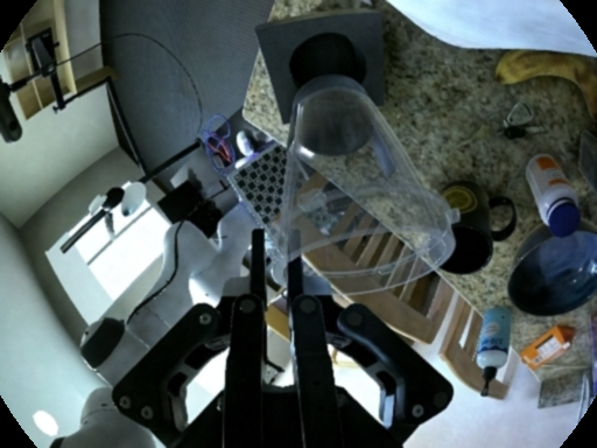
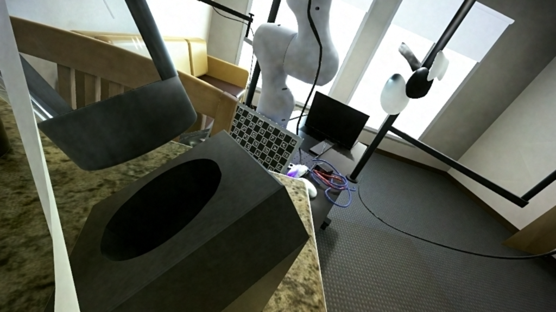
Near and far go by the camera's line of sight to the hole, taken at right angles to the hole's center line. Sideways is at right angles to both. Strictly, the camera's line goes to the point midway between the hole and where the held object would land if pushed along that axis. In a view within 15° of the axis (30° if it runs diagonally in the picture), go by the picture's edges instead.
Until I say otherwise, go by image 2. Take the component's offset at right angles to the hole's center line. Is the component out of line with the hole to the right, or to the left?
right
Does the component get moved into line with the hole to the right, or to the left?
left
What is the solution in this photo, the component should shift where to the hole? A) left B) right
A
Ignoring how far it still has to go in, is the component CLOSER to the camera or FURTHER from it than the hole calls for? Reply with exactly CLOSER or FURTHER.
FURTHER
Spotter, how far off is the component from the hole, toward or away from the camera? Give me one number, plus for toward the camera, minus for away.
-25.4 mm
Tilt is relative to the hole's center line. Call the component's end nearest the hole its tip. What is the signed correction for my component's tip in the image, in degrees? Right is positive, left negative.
6°
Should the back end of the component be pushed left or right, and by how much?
Left, 6°
